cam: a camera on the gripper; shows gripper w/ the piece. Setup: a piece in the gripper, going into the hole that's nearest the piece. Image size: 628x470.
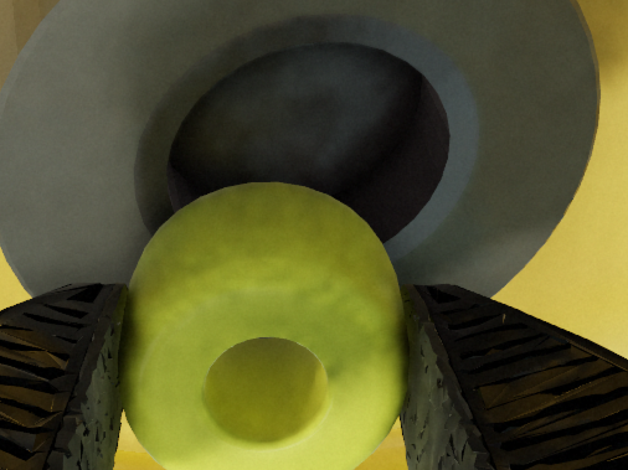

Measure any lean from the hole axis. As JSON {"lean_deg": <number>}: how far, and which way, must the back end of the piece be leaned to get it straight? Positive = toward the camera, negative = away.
{"lean_deg": -14}
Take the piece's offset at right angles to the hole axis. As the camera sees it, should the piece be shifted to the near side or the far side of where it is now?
the near side
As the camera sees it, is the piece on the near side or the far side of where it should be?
the far side
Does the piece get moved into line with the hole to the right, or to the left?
right
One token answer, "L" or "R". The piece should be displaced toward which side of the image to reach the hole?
R
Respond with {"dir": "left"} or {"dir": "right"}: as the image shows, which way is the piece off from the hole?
{"dir": "left"}
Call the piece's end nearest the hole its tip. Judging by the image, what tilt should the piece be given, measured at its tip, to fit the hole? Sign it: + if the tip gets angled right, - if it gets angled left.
-7°
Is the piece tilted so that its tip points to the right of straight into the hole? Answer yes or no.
yes
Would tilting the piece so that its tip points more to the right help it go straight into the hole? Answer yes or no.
no
